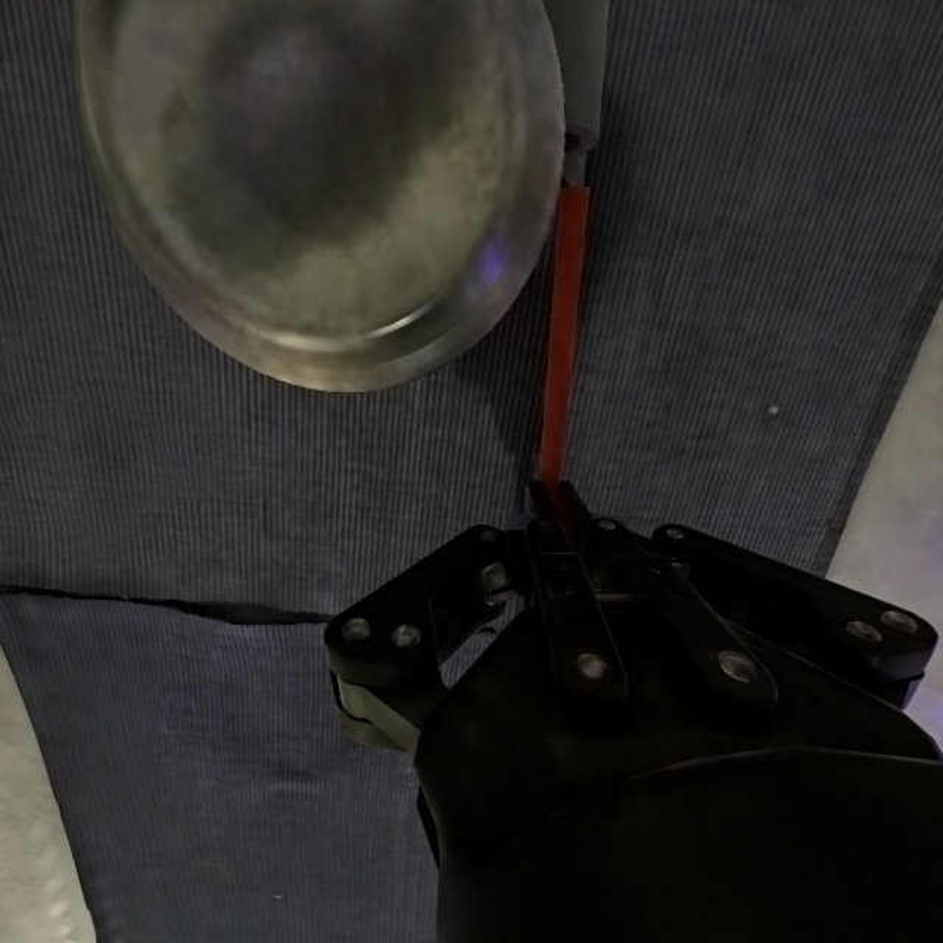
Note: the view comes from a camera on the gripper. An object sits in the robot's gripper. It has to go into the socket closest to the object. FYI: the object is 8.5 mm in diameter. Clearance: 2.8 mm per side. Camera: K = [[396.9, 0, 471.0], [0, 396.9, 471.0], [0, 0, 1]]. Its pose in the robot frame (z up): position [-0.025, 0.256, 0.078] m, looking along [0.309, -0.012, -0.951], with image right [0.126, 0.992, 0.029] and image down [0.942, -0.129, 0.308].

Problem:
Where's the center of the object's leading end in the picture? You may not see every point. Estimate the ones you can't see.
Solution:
x=575, y=189
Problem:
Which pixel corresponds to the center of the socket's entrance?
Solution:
x=557, y=144
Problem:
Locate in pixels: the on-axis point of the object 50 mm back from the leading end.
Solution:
x=560, y=356
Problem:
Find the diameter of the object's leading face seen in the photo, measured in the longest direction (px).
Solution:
28 px
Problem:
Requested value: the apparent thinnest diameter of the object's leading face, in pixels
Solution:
6 px
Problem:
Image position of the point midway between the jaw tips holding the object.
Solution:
x=547, y=500
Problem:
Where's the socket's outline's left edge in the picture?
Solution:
x=533, y=146
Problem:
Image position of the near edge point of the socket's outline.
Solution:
x=557, y=132
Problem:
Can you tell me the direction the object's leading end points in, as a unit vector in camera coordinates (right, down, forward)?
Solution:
[0.00, -0.91, -0.41]
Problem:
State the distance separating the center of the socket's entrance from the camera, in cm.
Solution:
15.6 cm
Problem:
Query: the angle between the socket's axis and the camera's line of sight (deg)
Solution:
69°
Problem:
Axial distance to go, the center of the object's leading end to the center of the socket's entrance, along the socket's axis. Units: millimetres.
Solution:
11 mm
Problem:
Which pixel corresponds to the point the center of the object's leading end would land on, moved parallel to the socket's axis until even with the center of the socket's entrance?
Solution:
x=577, y=145
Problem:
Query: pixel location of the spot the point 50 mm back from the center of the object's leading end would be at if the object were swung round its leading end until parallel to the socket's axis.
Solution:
x=564, y=357
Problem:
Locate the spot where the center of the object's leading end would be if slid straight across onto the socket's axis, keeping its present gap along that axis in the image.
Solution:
x=555, y=189
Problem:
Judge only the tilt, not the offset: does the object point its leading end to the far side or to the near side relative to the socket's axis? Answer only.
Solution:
near side
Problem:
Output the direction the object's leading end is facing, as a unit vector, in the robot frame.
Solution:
[-0.99, 0.12, 0.11]
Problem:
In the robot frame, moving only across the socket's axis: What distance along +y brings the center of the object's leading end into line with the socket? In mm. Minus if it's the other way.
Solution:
-6
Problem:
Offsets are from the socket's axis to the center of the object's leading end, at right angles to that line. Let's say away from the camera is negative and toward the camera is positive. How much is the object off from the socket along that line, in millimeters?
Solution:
-2 mm
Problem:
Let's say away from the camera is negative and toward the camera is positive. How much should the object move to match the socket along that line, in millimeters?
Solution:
+2 mm
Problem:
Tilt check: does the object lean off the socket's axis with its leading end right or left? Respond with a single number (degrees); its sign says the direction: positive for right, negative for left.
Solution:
1
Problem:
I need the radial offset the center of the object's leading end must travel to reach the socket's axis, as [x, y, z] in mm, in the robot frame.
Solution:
[-0.8, -6.2, 0.5]
